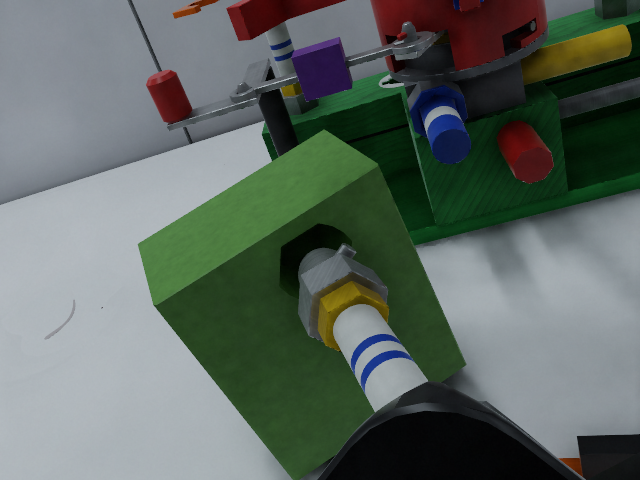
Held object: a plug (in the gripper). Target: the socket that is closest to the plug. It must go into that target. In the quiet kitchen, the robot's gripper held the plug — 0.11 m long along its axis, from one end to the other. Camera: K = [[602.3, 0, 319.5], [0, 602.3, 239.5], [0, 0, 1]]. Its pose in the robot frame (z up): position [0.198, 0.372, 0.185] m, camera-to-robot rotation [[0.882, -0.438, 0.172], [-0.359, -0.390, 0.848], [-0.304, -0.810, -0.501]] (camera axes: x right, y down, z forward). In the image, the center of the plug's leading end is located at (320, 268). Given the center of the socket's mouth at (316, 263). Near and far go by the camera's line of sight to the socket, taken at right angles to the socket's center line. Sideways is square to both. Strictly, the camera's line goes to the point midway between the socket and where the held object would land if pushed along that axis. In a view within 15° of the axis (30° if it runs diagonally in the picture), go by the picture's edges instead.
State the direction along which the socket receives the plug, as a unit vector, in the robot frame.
[0.00, 1.00, 0.00]

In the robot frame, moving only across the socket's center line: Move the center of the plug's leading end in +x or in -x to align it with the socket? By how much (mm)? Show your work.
Move right ≈ -0.2 mm, along [0.96, 0.00, 0.27]
Move away from the camera ≈ -0.3 mm, along [0.27, 0.00, -0.96]
x: -0.2 × 0.96 + -0.3 × 0.27 = -0.3 mm
Answer: -x, 0.3 mm

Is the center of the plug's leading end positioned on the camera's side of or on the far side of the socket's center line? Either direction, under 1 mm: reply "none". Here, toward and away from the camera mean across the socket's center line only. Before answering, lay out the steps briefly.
Leading end at (320, 268), socket at (316, 263)
Gap along the axis ≈ 3.2 mm
Pushed straight in, it lands at (316, 263)
Its miss has a component of 0.7 px away from the camera
Scale that way ≈ 2.63 px/mm
Offset = 0.7 / 2.63 = 0.3 mm
Answer: none

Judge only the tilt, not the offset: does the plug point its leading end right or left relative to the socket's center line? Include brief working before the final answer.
Leading end at (320, 268)
50 mm back along its center line: (377, 358)
If it were straight, that would be at (394, 356)
The difference has a component of 14.2 px left
At about 4.14 px/mm, that's 14.2 / 4.14 = 3.4 mm
Its rear end leans asin(3.4 / 50) = 4° that way, so its leading end points right
Answer: Right

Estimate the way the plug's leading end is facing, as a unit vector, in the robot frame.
[0.08, 1.00, -0.04]

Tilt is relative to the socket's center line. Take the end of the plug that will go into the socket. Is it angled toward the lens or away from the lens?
Away from the lens

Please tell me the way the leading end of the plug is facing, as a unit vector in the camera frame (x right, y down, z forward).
[-0.27, -0.39, 0.88]

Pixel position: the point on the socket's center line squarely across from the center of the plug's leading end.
(319, 267)
